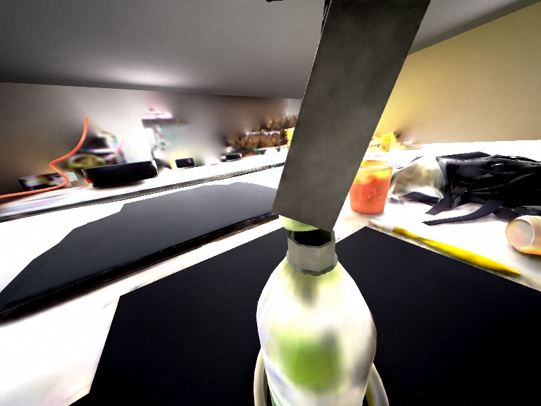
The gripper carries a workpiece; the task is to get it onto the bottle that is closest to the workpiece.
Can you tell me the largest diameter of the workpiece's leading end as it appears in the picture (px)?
58 px
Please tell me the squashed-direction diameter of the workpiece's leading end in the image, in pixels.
17 px
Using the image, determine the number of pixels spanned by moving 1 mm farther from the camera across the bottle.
1.1
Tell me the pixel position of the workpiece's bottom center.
(309, 221)
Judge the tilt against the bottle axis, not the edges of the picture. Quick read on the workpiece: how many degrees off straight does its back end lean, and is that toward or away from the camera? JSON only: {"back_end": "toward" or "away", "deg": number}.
{"back_end": "away", "deg": 11}
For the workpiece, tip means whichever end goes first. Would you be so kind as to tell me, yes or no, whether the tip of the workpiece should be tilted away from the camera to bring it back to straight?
Yes
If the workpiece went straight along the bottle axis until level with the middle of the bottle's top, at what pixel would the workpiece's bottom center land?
(309, 230)
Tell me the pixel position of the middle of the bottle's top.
(311, 233)
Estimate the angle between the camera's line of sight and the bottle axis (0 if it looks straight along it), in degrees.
57°
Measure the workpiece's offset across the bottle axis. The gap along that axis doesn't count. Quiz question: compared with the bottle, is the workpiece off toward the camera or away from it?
Away from it
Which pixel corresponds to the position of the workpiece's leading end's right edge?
(339, 217)
